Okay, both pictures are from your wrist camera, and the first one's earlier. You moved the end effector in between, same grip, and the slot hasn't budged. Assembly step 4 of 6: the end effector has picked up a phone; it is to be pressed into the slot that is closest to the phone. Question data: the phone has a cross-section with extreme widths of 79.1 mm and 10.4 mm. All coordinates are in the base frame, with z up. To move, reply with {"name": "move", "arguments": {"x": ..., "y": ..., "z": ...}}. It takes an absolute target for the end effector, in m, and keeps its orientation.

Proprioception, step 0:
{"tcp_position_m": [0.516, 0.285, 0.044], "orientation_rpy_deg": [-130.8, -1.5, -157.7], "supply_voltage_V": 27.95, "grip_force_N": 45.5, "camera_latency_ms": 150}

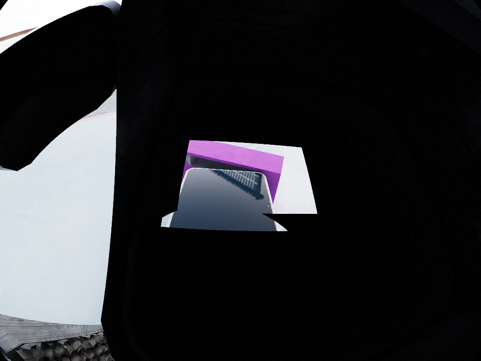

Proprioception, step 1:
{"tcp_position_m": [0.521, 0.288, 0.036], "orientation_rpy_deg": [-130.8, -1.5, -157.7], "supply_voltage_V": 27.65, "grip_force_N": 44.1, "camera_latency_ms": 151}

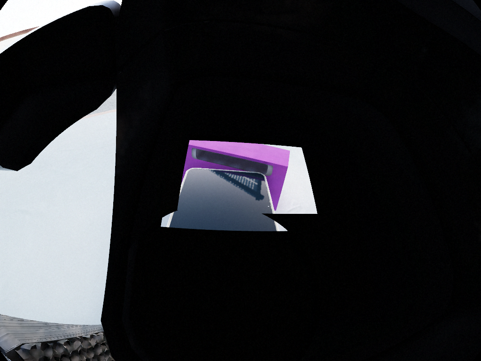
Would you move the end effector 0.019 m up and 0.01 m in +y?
{"name": "move", "arguments": {"x": 0.521, "y": 0.298, "z": 0.055}}
